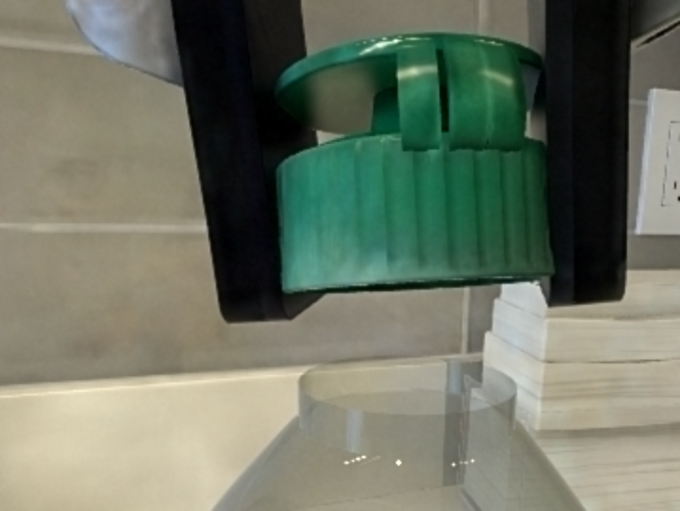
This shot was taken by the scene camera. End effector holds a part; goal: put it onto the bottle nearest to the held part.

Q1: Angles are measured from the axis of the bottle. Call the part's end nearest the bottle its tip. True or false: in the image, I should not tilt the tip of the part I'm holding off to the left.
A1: False
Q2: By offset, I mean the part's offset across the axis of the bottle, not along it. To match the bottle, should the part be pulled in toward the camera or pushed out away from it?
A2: Pulled in
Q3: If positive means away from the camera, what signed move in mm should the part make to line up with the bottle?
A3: -1.5 mm
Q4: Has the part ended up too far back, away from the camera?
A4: Yes
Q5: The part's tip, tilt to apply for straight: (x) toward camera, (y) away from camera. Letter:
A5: y
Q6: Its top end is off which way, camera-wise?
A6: Away from the camera.
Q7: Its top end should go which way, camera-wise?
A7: Toward the camera.
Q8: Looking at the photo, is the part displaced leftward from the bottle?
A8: No
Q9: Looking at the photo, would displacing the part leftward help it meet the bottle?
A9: Yes
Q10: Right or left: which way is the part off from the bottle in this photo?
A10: It's off to the right.
